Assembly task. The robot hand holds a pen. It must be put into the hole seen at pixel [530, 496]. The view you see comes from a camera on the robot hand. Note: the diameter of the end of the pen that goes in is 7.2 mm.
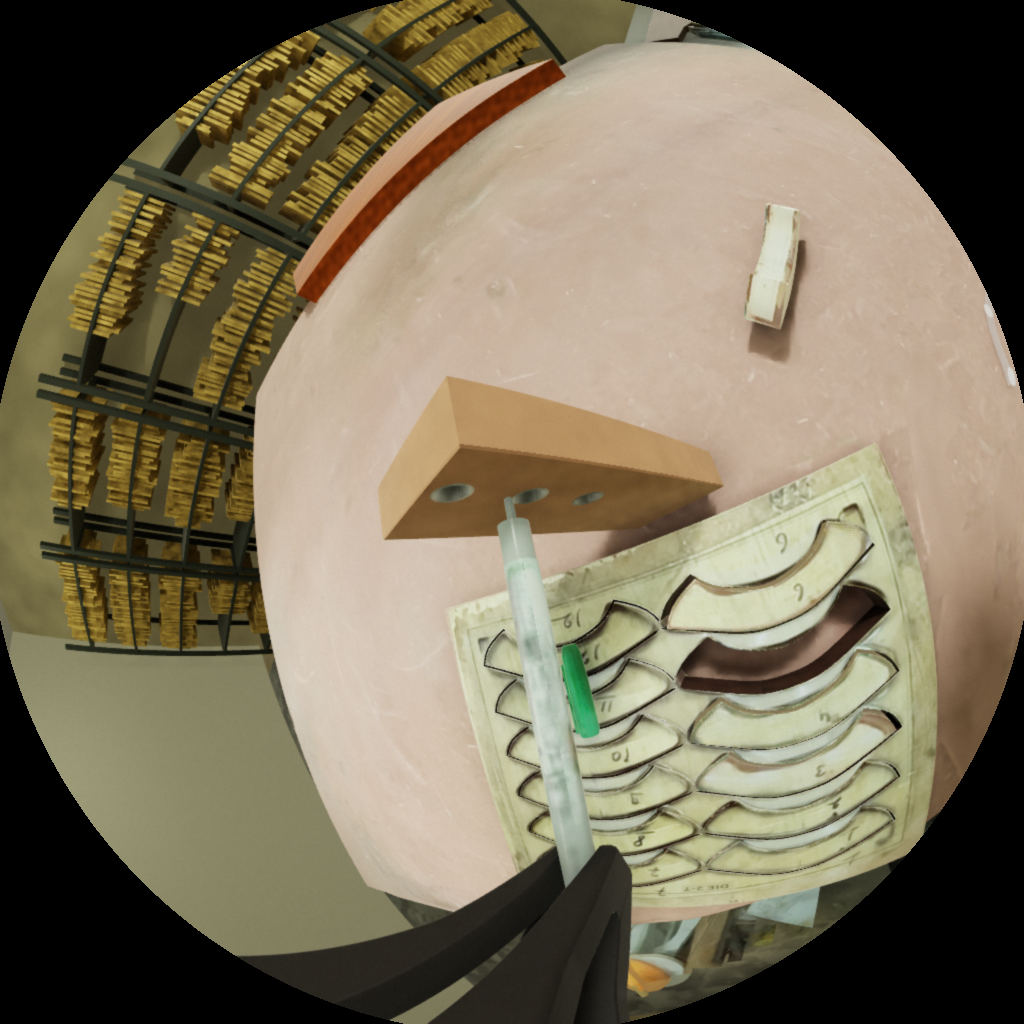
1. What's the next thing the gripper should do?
Swing the pen's rear end 2° right and 8° farther from the camera, pivoting on its leading end. Shift the pen 5.4 mm right and 8.6 mm farther from the camera. Then slide it straight in.
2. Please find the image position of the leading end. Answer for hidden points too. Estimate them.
(507, 497)
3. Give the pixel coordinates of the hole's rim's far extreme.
(531, 501)
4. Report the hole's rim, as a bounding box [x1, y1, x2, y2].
[515, 489, 545, 502]
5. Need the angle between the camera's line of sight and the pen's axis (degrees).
62°
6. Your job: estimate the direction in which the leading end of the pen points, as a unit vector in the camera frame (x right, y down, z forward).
[-0.17, -0.88, 0.43]
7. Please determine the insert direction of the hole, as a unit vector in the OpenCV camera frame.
[-0.23, -0.92, 0.31]
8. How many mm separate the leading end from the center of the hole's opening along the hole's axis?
1.9 mm
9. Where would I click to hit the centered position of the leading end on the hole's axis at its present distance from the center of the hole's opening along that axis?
(532, 503)
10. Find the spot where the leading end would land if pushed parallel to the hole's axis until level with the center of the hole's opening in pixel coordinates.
(506, 489)
